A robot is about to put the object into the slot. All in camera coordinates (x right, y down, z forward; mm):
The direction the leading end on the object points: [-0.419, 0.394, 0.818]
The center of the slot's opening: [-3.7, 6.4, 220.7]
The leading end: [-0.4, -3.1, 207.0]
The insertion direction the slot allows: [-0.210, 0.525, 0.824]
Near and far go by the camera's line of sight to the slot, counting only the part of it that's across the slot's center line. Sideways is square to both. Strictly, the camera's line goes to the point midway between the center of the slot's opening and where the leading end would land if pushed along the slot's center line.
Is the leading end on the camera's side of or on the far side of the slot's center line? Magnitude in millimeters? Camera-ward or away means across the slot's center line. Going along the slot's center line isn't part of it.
far side, 0.5 mm
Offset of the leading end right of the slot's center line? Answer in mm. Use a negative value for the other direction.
-0.5
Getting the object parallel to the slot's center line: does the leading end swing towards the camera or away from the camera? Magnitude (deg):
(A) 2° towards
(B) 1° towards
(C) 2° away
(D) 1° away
A
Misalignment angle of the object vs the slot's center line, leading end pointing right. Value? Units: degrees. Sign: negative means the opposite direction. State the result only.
-14
